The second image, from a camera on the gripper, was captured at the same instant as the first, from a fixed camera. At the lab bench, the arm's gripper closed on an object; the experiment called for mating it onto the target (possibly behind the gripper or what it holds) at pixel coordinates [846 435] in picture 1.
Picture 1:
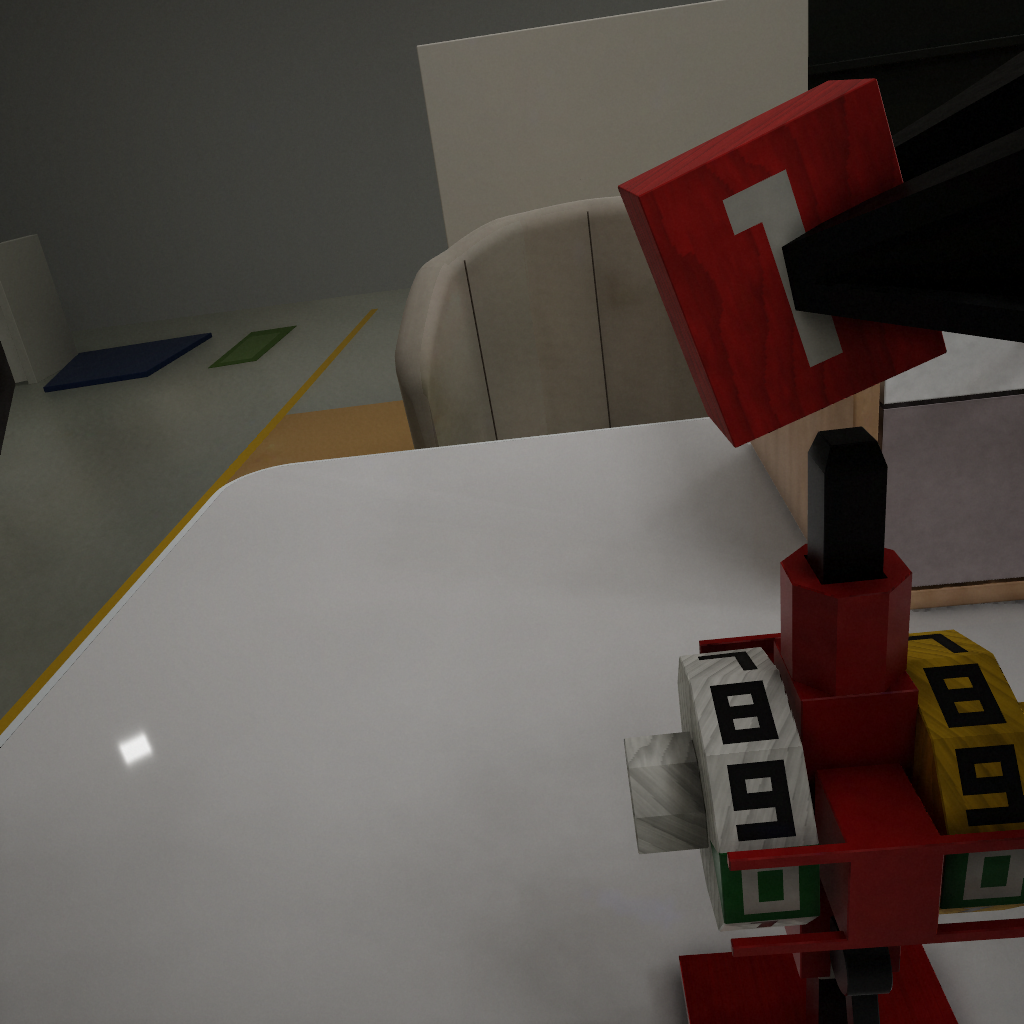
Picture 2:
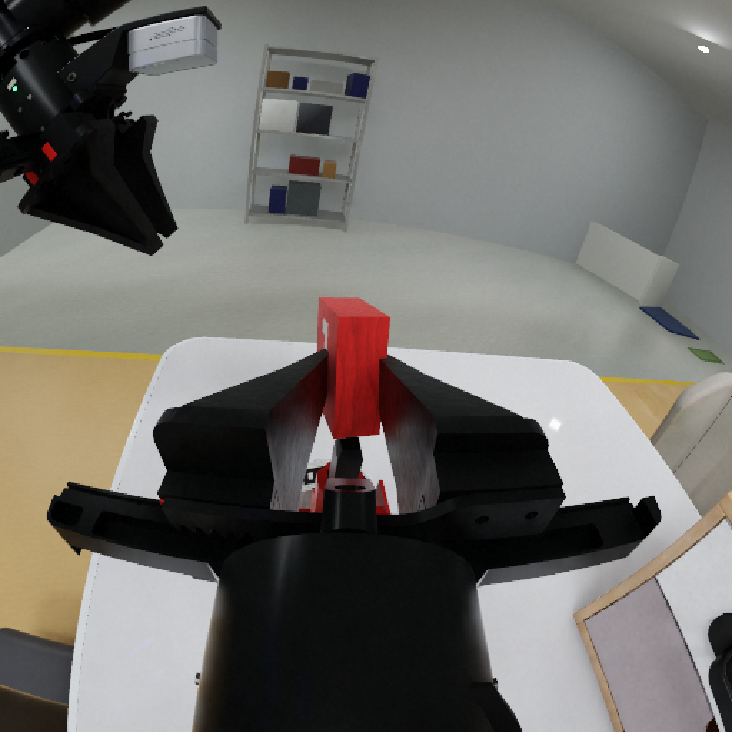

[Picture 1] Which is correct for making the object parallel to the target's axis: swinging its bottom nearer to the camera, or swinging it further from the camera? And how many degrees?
nearer, 7.9 degrees

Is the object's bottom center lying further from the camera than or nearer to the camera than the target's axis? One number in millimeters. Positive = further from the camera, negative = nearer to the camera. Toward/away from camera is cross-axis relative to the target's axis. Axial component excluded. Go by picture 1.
-5.2

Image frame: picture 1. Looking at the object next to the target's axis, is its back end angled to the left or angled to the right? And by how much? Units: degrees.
left, 15.9 degrees

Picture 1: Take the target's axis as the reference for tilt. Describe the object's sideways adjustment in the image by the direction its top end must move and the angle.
Right, 15.9°

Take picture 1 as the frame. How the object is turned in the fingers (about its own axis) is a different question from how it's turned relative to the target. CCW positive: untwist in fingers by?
-15.4°

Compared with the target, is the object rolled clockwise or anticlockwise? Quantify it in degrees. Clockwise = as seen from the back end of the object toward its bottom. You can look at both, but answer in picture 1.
anticlockwise, 10.0 degrees

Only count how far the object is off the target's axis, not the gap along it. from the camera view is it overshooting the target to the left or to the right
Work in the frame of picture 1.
to the left

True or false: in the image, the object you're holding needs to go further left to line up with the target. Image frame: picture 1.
False

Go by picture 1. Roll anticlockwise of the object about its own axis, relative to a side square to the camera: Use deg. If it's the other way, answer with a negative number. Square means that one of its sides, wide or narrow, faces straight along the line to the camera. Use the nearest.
14.7
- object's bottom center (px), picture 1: (819, 386)
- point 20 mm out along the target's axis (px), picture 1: (848, 335)
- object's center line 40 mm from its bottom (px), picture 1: (752, 181)
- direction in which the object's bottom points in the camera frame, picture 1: [0.43, 0.81, 0.41]
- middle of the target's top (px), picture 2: (350, 442)
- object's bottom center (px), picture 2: (344, 414)
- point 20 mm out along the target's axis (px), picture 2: (357, 411)
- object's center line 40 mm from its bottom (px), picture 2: (349, 325)
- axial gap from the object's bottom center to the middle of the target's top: 11.9 mm
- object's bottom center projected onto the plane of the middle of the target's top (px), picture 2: (341, 432)
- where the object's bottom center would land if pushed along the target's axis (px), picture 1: (819, 445)
